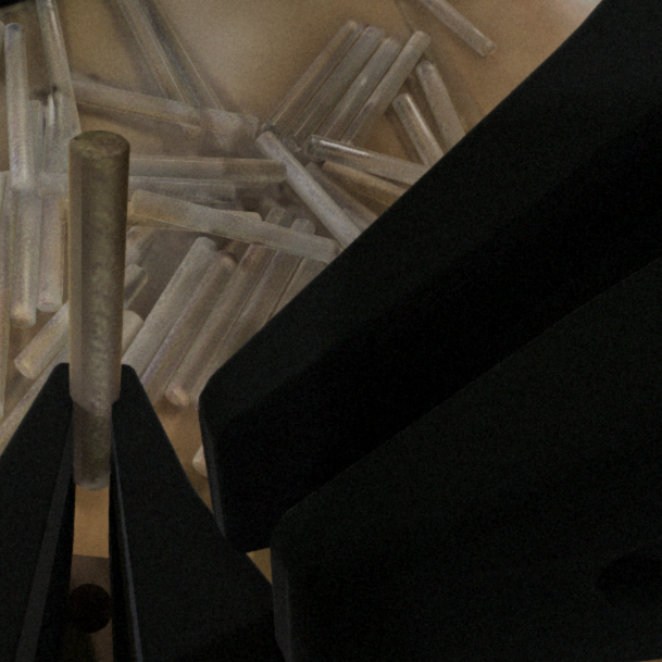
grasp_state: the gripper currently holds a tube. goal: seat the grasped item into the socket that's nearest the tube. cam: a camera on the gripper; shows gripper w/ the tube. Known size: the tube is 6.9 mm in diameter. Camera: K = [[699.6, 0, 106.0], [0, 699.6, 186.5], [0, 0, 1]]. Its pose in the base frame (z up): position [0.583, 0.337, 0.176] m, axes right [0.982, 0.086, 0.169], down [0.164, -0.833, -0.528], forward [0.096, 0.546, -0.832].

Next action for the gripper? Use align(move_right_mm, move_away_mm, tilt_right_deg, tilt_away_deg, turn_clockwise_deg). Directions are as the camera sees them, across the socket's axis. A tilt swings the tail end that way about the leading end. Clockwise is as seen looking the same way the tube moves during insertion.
align(0.1, -6.0, 1, -4, 0)
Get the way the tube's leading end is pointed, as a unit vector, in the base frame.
[0.17, -0.46, -0.87]
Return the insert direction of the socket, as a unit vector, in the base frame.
[0.16, -0.40, -0.90]
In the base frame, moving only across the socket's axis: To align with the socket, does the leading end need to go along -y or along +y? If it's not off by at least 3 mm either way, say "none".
-y
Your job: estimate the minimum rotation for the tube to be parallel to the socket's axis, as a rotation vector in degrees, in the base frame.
[4, 1, 0]
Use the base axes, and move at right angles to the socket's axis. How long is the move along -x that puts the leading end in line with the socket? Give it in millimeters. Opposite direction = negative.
0.0
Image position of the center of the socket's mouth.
(89, 607)
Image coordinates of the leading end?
(93, 472)
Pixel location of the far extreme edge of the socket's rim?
(90, 583)
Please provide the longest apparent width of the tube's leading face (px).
46 px
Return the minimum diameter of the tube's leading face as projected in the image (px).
39 px
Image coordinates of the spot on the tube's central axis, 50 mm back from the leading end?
(98, 169)
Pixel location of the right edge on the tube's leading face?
(117, 472)
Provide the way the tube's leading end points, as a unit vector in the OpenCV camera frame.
[-0.02, 0.87, 0.49]
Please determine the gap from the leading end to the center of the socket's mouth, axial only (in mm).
26.4 mm
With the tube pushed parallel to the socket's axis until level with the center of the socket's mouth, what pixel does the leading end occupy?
(90, 570)
